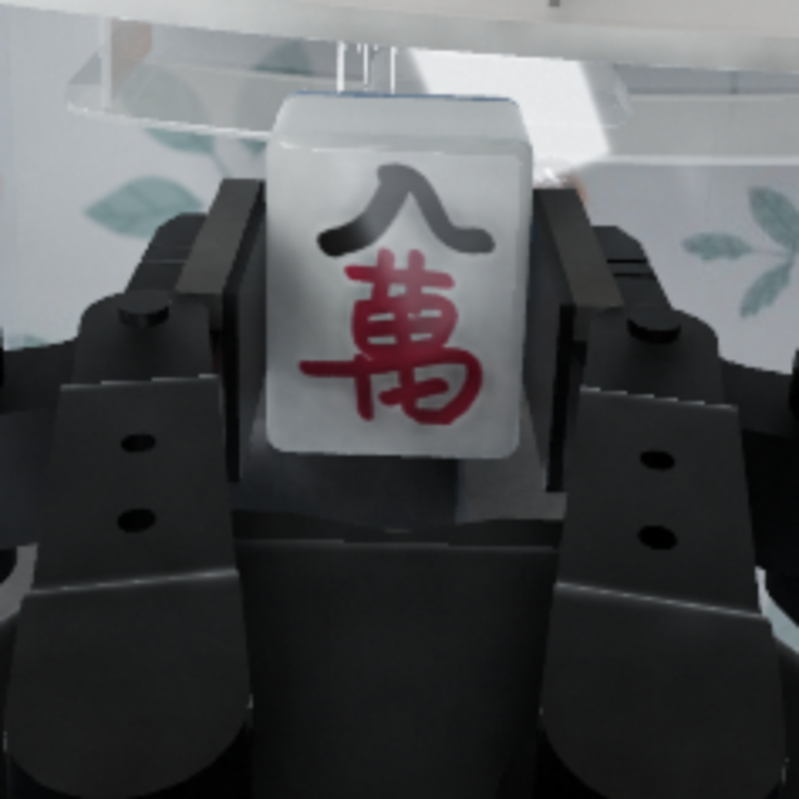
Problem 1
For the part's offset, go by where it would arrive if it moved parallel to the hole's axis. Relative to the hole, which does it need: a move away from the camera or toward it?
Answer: toward

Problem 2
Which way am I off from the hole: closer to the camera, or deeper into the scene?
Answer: Deeper into the scene.

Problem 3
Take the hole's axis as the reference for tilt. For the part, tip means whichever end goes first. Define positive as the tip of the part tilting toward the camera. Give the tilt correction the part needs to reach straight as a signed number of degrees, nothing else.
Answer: -2

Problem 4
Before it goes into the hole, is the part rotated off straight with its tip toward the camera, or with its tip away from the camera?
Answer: It's rotated with its tip toward the camera.

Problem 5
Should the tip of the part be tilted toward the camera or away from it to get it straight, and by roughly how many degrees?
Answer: Away from the camera, 2°

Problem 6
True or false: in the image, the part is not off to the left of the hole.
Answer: True
